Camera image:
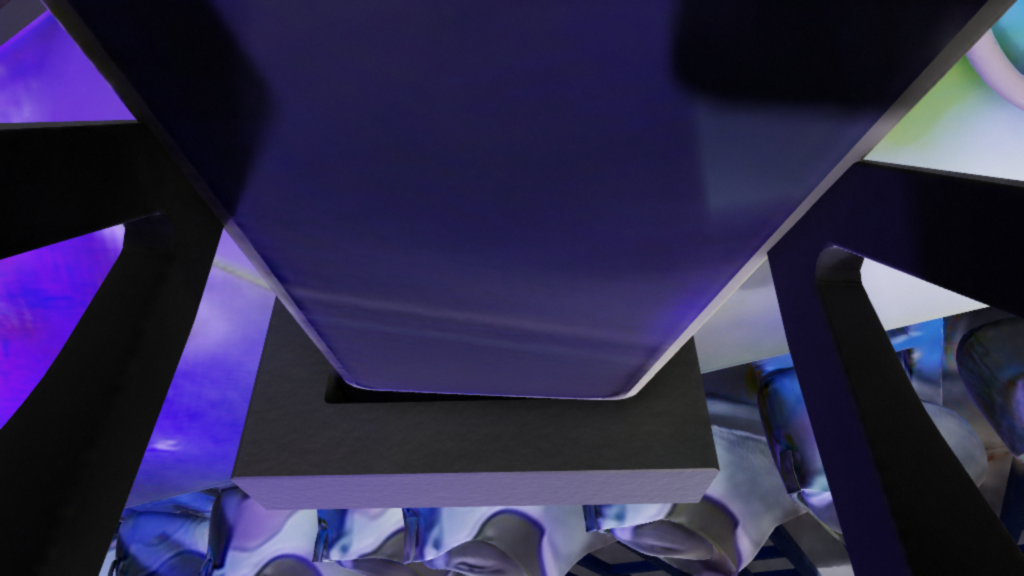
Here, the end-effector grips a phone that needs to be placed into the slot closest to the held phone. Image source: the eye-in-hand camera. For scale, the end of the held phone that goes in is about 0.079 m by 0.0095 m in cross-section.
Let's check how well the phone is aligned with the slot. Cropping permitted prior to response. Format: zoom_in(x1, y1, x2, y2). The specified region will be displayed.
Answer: zoom_in(200, 0, 740, 540)
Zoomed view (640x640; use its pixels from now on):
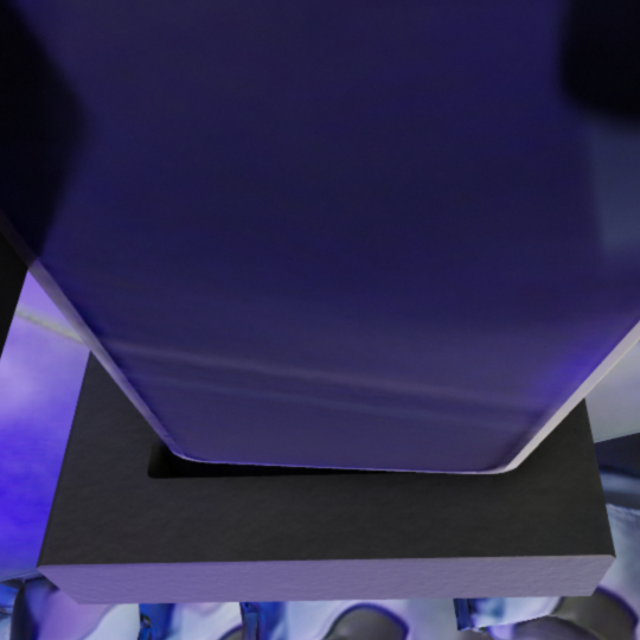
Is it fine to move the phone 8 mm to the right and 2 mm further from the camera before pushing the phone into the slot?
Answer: No. That move goes the wrong way. Tilt the phone's rear end 2 degrees to the left and 13 degrees further from the camera, pivoting on its leading end. Roll it 2 degrees anticlockwise, as seen from its rear end. Shift the phone 8 mm to the left and 2 mm further from the camera. Then guide it straight in.
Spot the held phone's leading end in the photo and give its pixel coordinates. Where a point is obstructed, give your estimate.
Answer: [345, 450]
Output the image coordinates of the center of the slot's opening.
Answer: [312, 454]
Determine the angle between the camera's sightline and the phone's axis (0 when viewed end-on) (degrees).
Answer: 14
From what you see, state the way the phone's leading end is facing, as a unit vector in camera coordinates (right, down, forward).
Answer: [-0.05, 0.38, 0.92]
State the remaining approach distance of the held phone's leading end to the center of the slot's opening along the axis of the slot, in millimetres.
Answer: 4 mm
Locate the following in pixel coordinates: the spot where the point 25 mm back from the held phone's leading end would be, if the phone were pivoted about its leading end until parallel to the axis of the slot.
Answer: [338, 397]
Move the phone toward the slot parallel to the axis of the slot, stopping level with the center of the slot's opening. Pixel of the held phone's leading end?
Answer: [346, 457]
